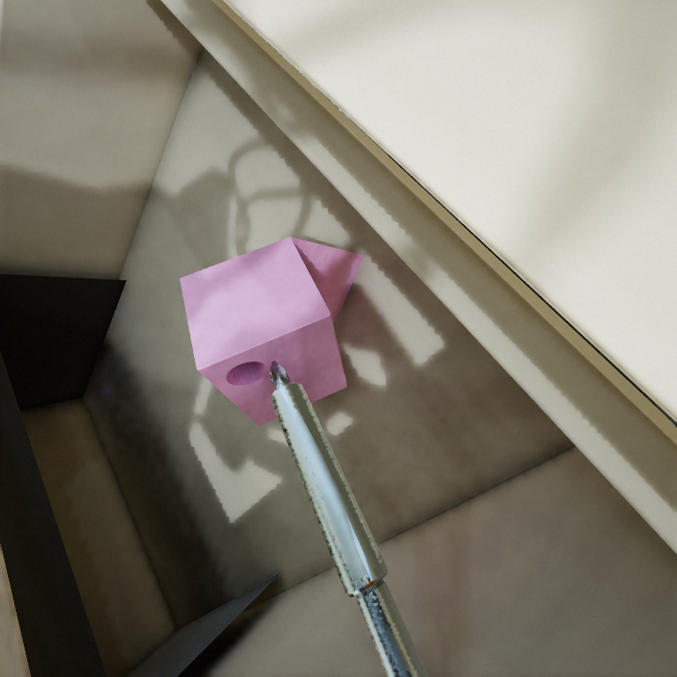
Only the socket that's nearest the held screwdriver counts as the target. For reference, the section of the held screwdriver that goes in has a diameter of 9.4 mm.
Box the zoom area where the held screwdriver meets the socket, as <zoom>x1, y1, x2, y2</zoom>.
<zoom>190, 270, 370, 450</zoom>
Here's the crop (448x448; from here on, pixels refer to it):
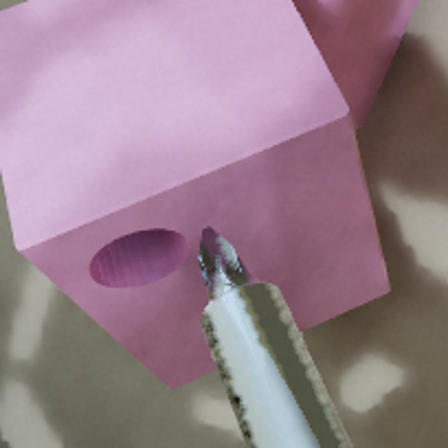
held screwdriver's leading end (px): (207, 229)
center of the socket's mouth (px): (140, 259)
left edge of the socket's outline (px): (90, 276)
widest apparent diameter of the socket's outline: 104 px
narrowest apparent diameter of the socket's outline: 53 px
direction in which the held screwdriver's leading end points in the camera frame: [-0.44, -0.72, 0.53]
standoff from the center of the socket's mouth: 3.9 mm
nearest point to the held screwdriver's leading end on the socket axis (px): (148, 285)
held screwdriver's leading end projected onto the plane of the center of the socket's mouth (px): (198, 203)
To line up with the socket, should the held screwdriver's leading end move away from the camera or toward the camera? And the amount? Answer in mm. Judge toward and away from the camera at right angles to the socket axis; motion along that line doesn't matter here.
away, 8.0 mm
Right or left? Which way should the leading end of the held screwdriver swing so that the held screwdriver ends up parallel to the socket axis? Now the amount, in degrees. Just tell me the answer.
right, 2.8°
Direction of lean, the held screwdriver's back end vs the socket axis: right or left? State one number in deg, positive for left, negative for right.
-2.8
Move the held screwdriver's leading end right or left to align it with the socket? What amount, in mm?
left, 8.6 mm
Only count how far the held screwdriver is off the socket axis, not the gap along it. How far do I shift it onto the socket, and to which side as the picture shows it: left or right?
8.6 mm to the left
